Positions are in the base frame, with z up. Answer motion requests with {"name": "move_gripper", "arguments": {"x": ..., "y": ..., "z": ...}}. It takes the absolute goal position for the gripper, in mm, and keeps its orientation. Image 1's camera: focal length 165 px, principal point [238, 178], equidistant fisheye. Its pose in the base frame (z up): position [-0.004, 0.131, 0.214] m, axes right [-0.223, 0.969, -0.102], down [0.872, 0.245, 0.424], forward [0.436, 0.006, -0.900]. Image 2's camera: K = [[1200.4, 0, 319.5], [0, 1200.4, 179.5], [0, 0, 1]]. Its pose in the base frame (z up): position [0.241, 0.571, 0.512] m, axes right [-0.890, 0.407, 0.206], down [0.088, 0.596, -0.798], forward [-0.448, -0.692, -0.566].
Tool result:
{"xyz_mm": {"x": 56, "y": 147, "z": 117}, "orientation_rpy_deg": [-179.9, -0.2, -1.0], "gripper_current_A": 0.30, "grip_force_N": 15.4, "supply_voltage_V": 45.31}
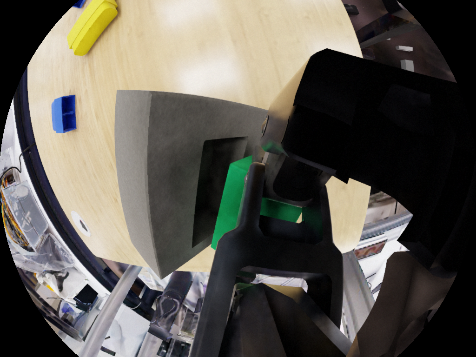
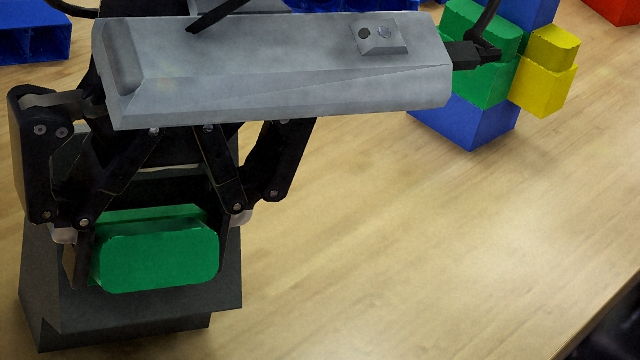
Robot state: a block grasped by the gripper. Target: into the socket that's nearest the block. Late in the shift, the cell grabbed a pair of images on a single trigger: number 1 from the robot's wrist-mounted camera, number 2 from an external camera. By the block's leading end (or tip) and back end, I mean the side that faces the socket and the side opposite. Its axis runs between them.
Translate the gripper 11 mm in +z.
{"name": "move_gripper", "arguments": {"x": 56, "y": 147, "z": 128}}
